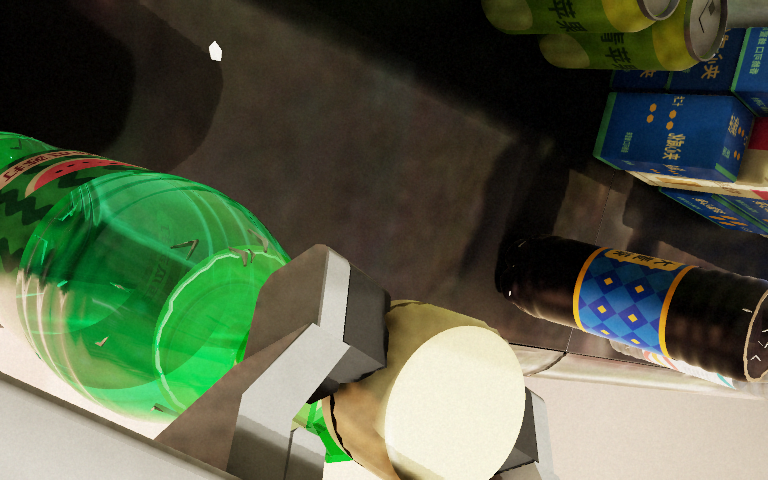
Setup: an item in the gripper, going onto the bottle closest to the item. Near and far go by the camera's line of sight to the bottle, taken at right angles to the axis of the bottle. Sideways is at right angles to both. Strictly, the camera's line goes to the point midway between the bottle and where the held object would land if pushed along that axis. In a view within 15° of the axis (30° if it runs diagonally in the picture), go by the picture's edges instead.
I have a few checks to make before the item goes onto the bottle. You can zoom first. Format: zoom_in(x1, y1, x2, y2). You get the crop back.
zoom_in(250, 200, 530, 480)
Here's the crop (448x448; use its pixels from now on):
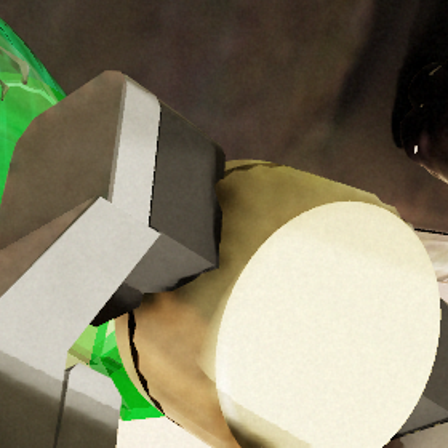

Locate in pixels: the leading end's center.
[234, 293]

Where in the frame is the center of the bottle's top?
[177, 319]

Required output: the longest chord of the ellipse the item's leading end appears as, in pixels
274

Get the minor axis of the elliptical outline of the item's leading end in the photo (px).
218

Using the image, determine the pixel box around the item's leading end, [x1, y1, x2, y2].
[113, 159, 341, 425]

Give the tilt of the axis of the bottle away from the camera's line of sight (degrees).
47.6

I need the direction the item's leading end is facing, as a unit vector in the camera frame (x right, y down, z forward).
[-0.53, -0.08, 0.85]

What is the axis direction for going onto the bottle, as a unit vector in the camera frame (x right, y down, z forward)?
[-0.68, -0.18, 0.71]

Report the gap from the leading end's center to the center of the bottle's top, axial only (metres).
0.0061

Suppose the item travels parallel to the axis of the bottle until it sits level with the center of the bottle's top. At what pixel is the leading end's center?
[198, 276]

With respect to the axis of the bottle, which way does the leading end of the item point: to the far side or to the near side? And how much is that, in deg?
13.1° to the far side

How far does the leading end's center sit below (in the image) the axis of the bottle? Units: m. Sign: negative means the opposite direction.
-0.0055

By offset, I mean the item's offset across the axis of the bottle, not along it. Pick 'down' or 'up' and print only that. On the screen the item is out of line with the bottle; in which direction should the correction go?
down
